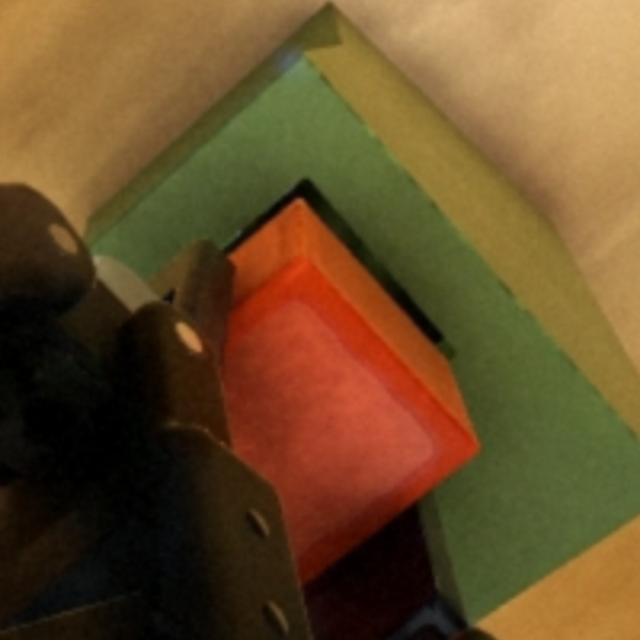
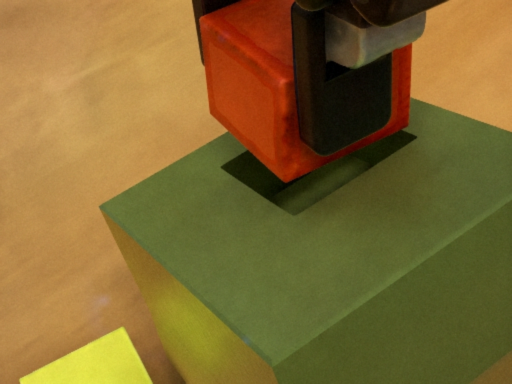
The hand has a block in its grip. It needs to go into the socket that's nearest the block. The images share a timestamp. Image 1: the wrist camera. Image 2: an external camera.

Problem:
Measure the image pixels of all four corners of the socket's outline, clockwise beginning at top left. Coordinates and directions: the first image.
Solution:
[145, 312], [305, 174], [460, 355], [285, 486]
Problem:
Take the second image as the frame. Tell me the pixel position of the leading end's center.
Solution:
[305, 121]
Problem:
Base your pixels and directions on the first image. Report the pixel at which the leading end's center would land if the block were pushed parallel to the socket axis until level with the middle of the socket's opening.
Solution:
[298, 332]
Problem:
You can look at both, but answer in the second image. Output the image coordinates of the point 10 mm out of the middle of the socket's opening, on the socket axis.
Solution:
[303, 120]
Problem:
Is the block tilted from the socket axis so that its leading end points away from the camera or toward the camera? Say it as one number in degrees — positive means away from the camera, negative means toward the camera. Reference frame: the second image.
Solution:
8.3
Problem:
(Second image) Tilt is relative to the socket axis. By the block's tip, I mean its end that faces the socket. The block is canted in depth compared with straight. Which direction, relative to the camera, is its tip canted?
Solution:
Away from the camera
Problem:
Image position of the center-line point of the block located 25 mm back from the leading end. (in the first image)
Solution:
[290, 424]
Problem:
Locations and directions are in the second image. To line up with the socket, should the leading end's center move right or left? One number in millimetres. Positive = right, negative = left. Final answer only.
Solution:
-0.5
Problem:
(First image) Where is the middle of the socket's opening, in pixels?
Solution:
[295, 332]
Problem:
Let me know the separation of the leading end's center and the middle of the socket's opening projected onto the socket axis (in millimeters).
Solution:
9.7 mm
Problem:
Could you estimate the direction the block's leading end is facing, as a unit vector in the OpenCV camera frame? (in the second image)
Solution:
[0.07, 0.77, 0.63]
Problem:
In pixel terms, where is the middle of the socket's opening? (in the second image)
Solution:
[313, 153]
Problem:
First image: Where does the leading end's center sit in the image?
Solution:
[286, 350]
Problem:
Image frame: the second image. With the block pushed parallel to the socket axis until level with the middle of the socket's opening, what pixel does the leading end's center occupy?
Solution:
[315, 152]
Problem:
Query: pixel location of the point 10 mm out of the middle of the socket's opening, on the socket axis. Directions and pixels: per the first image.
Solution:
[282, 351]
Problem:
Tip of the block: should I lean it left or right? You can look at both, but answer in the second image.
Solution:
Right.
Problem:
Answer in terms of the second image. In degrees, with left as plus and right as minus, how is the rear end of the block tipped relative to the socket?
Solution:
-12.4°
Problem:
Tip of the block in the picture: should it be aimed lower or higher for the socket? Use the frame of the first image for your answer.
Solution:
lower
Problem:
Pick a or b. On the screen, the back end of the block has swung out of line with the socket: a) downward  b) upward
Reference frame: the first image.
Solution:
a
